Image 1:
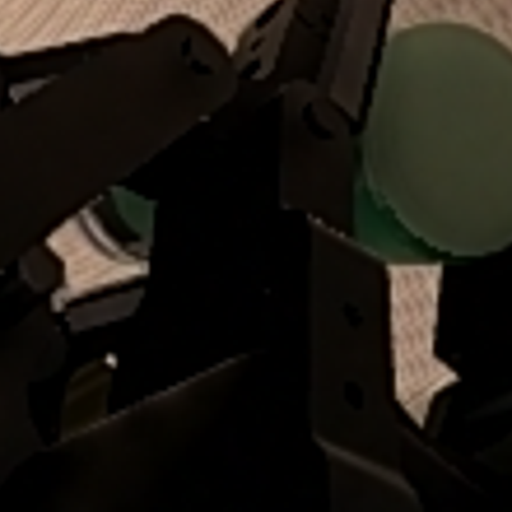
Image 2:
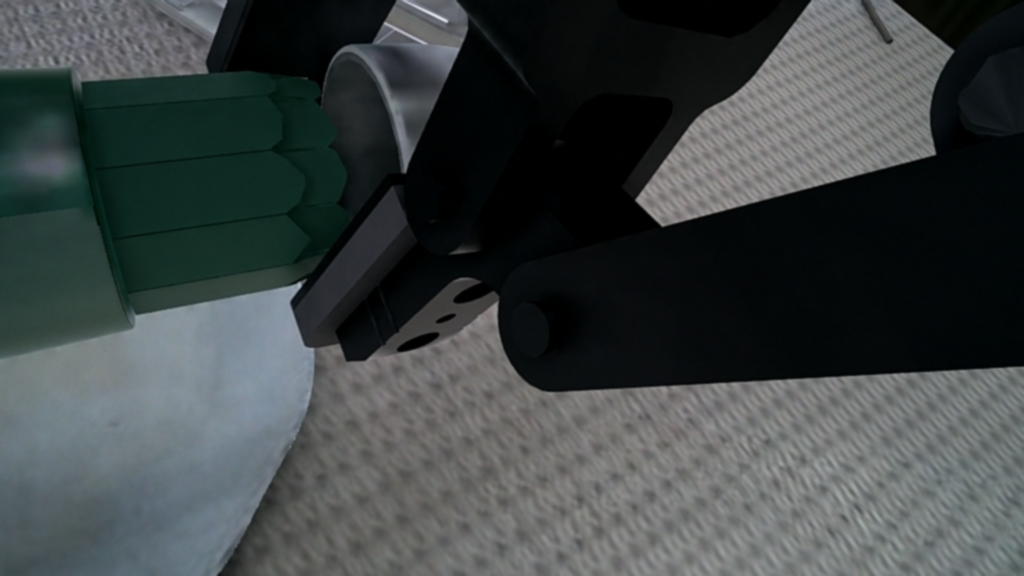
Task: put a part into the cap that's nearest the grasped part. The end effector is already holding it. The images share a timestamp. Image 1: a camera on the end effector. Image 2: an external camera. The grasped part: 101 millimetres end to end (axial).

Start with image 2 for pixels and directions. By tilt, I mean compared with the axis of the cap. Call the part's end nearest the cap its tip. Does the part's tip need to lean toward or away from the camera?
It needs to lean away from the camera.
